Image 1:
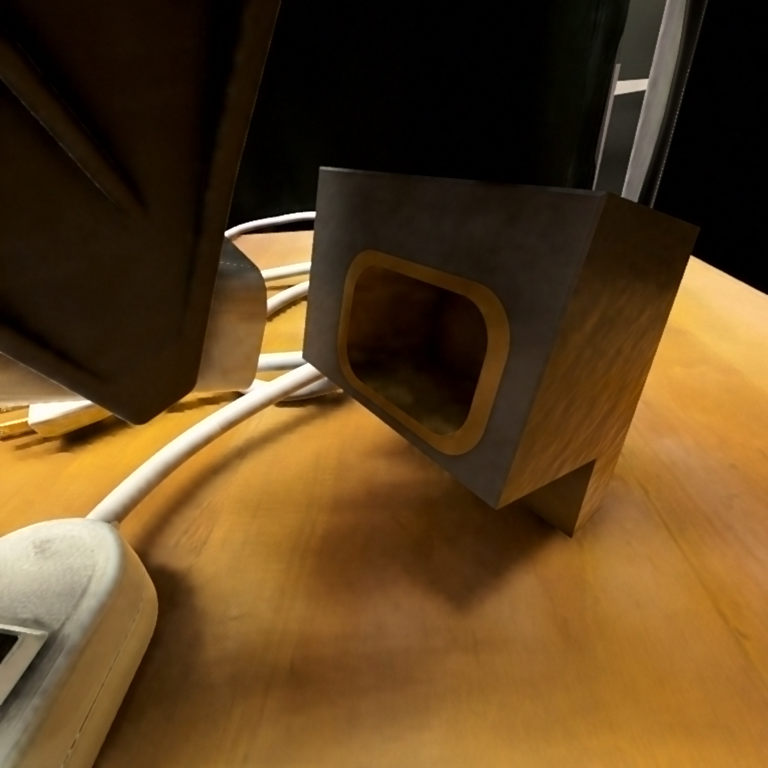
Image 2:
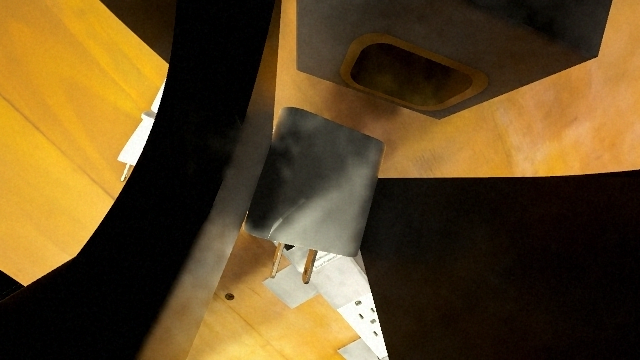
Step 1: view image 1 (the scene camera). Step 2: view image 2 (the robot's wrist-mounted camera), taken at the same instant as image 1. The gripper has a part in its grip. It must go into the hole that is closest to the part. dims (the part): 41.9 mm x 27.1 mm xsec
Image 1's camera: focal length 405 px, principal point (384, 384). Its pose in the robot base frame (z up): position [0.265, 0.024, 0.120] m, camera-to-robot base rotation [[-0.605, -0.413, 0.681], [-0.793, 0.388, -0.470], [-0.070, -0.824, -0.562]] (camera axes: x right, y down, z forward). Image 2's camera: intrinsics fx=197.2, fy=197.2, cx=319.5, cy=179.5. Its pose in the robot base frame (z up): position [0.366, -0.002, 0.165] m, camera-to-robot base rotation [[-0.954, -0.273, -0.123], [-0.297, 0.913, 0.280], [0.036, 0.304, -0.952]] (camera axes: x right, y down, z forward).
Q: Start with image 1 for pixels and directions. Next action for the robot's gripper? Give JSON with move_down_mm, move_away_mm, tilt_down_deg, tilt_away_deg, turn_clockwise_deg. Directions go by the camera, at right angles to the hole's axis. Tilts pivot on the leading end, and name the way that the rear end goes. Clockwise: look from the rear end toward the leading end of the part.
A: {"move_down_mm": 10.9, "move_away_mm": -22.8, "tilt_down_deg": 4, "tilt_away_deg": 1, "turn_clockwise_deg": -8}
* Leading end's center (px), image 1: (227, 304)
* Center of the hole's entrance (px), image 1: (403, 345)
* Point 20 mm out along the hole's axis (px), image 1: (330, 351)
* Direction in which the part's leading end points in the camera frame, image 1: [0.77, -0.06, 0.63]
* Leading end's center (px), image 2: (330, 134)
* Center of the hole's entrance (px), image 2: (405, 80)
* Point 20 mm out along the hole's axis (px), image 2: (392, 125)
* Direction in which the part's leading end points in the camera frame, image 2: [0.28, -0.96, 0.09]
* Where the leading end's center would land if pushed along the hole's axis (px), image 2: (352, 56)
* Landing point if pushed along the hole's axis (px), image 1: (347, 304)

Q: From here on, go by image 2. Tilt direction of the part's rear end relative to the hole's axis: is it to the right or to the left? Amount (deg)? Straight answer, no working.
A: 0 degrees
